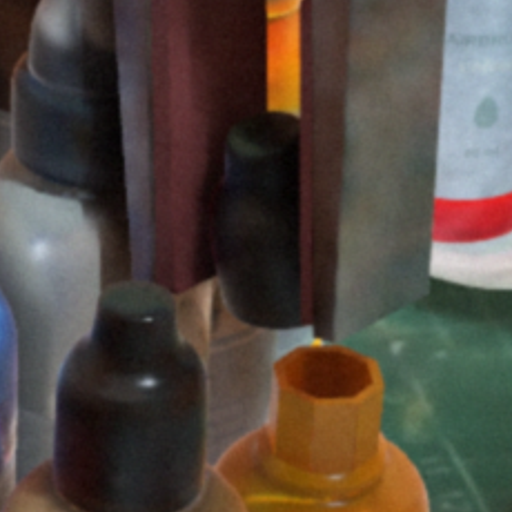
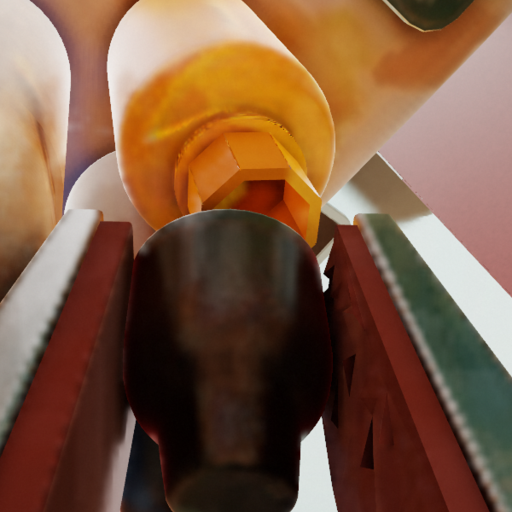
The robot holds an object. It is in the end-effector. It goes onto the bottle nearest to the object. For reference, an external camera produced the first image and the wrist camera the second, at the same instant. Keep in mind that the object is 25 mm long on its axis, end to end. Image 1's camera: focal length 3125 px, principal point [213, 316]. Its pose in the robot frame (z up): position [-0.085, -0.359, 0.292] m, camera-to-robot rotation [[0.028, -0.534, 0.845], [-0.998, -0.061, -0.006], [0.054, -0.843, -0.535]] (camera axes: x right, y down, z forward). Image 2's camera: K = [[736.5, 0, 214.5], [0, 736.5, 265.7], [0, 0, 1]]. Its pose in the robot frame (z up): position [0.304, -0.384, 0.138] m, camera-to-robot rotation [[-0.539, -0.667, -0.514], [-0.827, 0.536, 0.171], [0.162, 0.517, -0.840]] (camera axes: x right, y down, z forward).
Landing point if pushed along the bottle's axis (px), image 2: [208, 229]
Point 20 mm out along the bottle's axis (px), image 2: [306, 325]
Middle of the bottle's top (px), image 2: [260, 224]
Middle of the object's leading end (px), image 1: [295, 287]
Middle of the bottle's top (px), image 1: [328, 374]
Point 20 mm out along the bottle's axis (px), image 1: [339, 245]
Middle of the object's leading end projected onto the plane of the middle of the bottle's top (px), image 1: [289, 358]
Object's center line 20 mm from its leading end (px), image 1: [269, 161]

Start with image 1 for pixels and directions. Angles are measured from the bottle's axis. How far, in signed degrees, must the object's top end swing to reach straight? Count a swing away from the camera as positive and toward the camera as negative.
+4.1°

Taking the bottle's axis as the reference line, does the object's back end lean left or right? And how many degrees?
Left, 13.2 degrees

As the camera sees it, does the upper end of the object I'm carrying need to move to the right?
Yes
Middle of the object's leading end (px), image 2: [225, 281]

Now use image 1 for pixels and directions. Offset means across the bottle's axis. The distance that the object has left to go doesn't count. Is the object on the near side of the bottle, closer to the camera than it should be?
No

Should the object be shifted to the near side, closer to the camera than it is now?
Yes
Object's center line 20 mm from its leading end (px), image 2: [227, 448]
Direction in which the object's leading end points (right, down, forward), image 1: [0.18, 0.80, 0.57]
